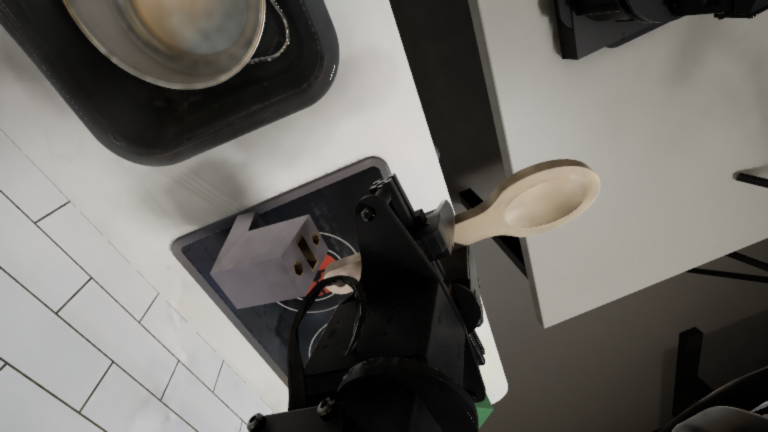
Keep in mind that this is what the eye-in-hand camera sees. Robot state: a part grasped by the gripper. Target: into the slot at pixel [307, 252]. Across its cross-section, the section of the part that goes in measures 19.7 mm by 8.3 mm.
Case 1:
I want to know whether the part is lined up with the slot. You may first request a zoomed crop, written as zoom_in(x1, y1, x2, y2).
zoom_in(250, 180, 420, 350)
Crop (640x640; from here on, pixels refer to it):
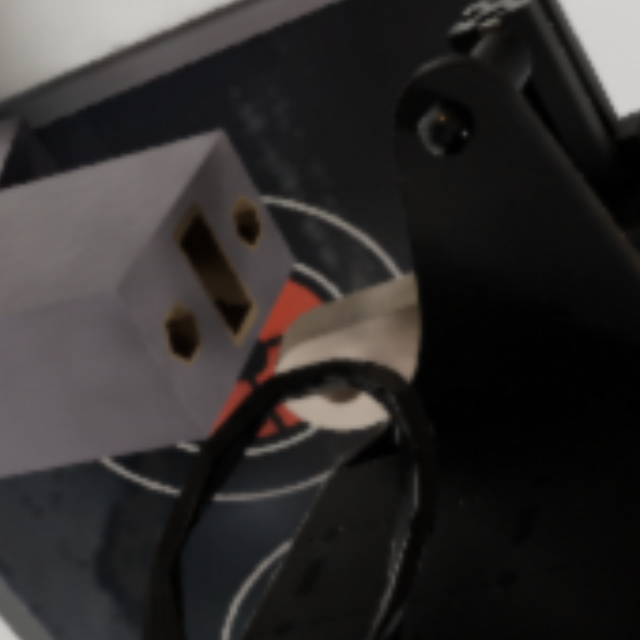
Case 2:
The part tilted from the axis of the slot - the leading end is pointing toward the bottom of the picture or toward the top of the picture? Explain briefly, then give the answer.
Leading end at [288, 387]
10 mm back along its center line: [341, 367]
If it were straight, that would be at [343, 377]
The difference has a component of 10.0 px toward the top of the picture
At about 6.48 px/mm, that's 10.0 / 6.48 = 1.5 mm
Its back end leans asin(1.5 / 10) = 9° that way, so its leading end points toward the bottom of the picture
Answer: down
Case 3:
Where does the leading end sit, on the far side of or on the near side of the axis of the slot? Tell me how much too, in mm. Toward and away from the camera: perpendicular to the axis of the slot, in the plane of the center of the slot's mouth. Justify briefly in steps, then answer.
Leading end at [288, 387], slot at [217, 274]
Gap along the axis ≈ 13.3 mm
Pushed straight in, it lands at [217, 401]
Its miss has a component of 23.7 px to the near side
Scale that way ≈ 3.4 px/mm
Offset = 23.7 / 3.4 = 7.0 mm
Answer: near side, 7.0 mm
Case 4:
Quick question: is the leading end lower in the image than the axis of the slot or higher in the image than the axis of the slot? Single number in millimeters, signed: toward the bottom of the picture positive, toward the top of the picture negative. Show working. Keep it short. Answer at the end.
Leading end at [288, 387], slot at [217, 274]
Gap along the axis ≈ 13.3 mm
Pushed straight in, it lands at [217, 401]
Its miss has a component of 124.3 px toward the bottom of the picture
Scale that way ≈ 6.1 px/mm
Offset = 124.3 / 6.1 = 20.4 mm
Answer: 20.4
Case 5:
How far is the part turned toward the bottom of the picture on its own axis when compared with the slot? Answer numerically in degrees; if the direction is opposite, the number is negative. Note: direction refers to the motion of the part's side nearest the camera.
4
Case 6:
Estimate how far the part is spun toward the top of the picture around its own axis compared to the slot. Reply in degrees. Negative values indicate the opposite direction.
-4
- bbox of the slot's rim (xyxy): [178, 211, 252, 337]
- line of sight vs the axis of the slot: 58 degrees
